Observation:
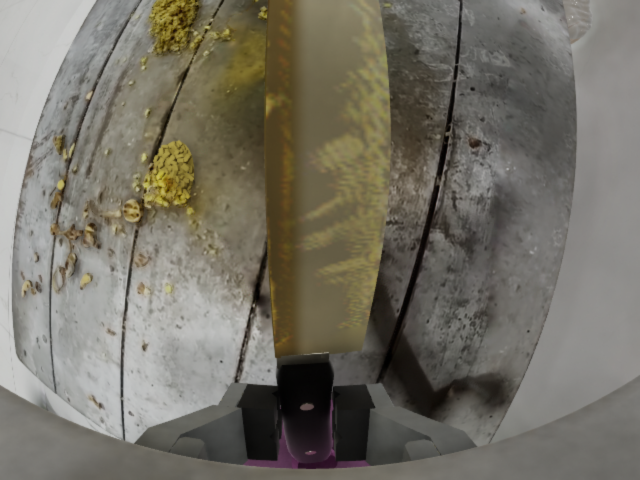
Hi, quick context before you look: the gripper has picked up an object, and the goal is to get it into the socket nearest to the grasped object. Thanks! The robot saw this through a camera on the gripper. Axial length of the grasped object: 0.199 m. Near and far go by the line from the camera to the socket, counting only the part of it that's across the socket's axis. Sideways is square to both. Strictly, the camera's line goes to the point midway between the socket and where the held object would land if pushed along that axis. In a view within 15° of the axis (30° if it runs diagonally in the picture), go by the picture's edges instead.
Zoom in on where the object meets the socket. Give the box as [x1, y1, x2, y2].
[240, 370, 350, 480]
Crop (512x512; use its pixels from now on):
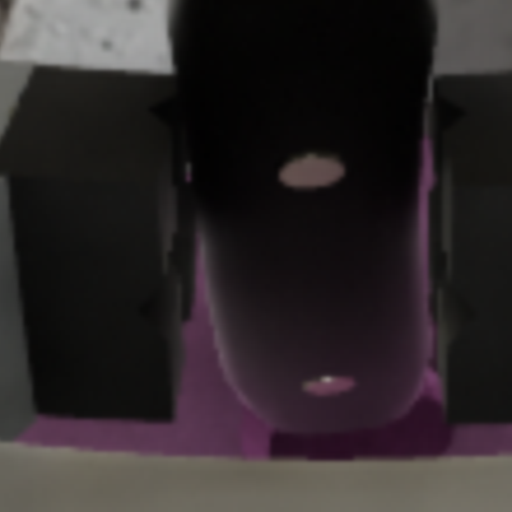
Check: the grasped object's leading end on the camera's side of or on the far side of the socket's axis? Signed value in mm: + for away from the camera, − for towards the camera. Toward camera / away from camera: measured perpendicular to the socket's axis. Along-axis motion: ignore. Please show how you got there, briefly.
Leading end at [328, 392], socket at [345, 424]
Gap along the axis ≈ 5.4 mm
Pushed straight in, it lands at [336, 405]
Its miss has a component of 21.7 px away from the camera
Scale that way ≈ 9.14 px/mm
Offset = 21.7 / 9.14 = 2.4 mm
Answer: 2.4
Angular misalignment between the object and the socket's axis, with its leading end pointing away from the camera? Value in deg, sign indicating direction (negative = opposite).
0
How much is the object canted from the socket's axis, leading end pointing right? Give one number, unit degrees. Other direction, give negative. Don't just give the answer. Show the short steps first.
Leading end at [328, 392]
50 mm back along its center line: [318, 166]
If it were straight, that would be at [219, 216]
The difference has a component of 110.9 px right
At about 14.6 px/mm, that's 110.9 / 14.6 = 7.6 mm
Its tail end leans asin(7.6 / 50) = 9° that way, so its leading end points left
Answer: -9
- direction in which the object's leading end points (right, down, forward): [-0.01, 0.87, 0.49]
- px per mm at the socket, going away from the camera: 9.2
